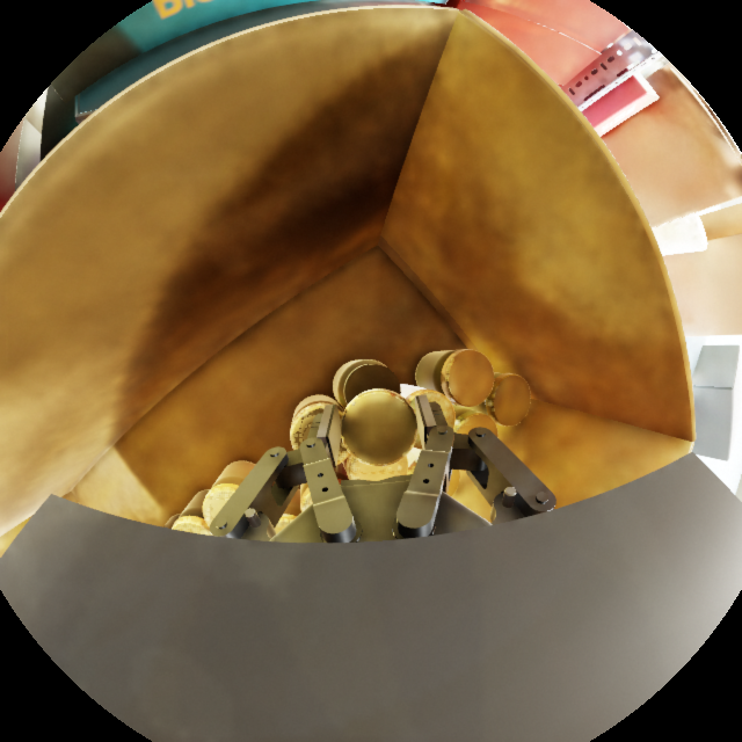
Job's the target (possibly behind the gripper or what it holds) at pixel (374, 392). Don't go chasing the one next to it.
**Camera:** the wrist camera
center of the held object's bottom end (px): [379, 427]
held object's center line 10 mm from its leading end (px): [378, 429]
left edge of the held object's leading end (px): [341, 427]
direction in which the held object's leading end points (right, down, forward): [0.06, 0.05, 1.00]
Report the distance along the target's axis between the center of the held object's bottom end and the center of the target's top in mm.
Can't tell exactly from nearly end-on: probably 16 to 40 mm. A side view would settle it.
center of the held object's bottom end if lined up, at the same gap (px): [385, 397]
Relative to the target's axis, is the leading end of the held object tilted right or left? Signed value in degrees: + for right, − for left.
16
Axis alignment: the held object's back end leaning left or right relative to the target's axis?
left
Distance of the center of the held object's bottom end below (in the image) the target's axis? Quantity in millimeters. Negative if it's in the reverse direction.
20.0
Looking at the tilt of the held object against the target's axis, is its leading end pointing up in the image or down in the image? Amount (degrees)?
4° down
